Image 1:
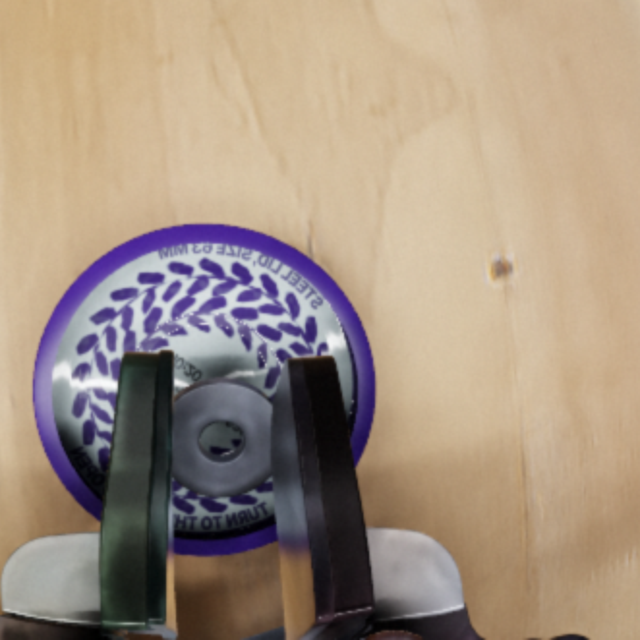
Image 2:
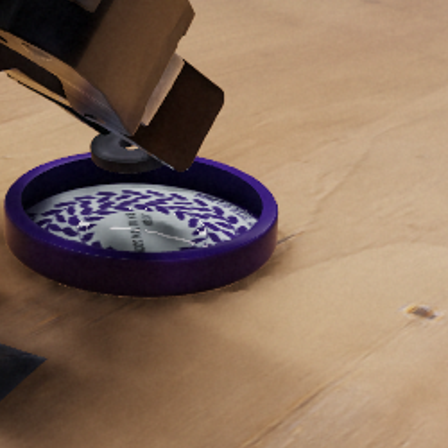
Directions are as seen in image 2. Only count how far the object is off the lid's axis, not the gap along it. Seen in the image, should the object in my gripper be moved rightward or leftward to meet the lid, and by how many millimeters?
Rightward, 2 mm
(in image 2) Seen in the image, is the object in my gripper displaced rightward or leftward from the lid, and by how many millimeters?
Leftward, 2 mm
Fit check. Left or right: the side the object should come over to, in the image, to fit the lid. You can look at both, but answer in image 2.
Right
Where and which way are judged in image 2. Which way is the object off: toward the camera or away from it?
Toward the camera, 4 mm.
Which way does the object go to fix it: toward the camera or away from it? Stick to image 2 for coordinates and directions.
Away from the camera, 4 mm.
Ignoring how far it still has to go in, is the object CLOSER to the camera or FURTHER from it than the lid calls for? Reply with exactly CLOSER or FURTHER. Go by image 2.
CLOSER
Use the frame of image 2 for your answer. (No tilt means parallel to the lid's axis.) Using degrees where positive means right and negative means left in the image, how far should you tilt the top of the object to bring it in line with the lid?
8°
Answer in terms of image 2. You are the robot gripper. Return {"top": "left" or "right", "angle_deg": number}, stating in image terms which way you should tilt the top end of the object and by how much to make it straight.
{"top": "right", "angle_deg": 8}
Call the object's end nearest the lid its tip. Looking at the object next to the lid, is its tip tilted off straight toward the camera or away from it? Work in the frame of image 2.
Its tip is tilted off away from the camera.
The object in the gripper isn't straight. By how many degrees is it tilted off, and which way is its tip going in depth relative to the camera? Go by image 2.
5°, tip away from the camera
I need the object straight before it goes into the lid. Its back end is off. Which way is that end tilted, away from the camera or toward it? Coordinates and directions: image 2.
Toward the camera.
